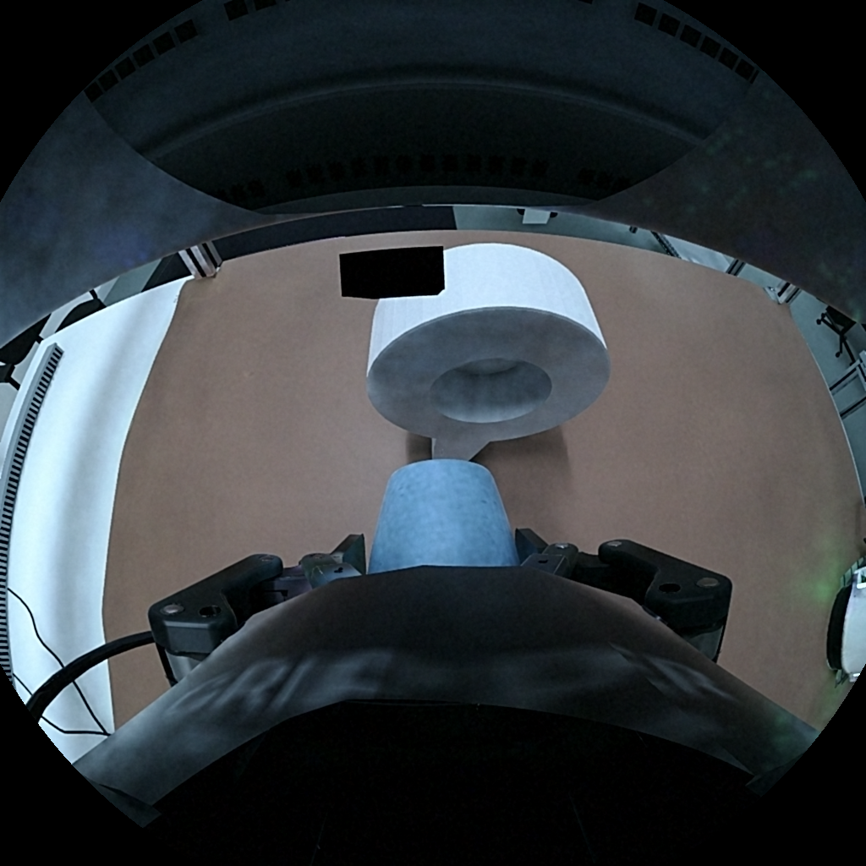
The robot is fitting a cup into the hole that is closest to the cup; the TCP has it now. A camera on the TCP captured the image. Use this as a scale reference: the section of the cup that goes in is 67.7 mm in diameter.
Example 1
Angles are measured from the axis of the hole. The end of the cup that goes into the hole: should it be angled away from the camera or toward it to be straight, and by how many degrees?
Toward the camera, 7°
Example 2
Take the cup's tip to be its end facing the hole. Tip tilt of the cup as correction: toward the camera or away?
As correction, the tip should be tilted 7° toward the camera.
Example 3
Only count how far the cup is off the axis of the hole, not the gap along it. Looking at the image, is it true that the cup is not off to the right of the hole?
Yes
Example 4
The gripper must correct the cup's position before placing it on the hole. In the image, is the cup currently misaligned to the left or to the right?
To the left
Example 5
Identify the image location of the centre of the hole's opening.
(490, 395)
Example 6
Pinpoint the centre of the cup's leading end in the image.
(440, 481)
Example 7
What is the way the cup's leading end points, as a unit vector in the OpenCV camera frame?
[-0.03, -0.85, 0.52]
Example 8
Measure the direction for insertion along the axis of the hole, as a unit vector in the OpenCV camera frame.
[-0.01, -0.91, 0.41]
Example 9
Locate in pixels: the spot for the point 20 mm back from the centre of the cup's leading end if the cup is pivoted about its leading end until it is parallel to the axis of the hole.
(441, 519)
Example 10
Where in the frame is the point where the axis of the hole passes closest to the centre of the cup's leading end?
(498, 478)
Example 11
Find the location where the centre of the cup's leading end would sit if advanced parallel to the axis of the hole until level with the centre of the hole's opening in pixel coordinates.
(438, 396)
